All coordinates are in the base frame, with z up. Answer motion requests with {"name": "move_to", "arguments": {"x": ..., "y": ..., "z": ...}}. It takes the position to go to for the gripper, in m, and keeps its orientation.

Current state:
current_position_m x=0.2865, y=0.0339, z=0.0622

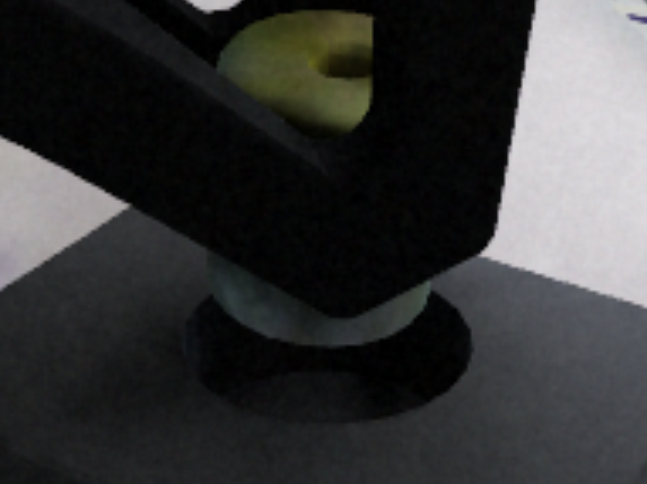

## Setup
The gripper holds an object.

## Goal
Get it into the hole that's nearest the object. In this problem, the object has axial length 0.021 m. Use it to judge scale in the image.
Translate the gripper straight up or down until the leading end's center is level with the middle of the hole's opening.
{"name": "move_to", "arguments": {"x": 0.2865, "y": 0.0339, "z": 0.0567}}
